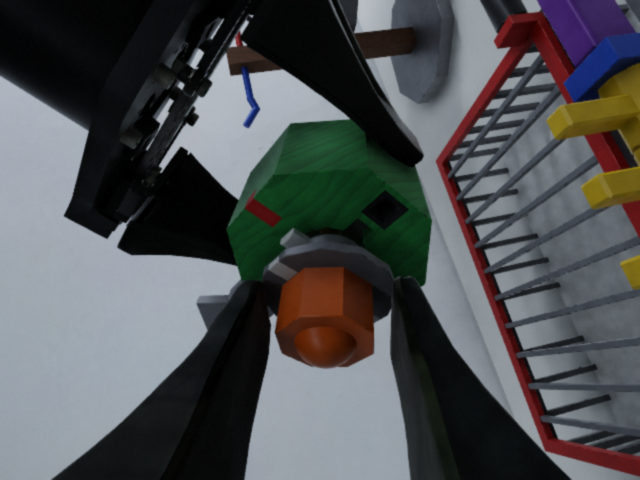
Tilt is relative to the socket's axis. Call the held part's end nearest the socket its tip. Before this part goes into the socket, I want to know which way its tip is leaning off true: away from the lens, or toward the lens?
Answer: Toward the lens

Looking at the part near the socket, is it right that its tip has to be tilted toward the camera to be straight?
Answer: No

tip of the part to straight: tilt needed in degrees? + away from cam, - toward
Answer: +7°

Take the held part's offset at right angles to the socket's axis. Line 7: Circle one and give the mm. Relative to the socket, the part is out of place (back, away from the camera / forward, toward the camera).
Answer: Forward, toward the camera, 3.3 mm
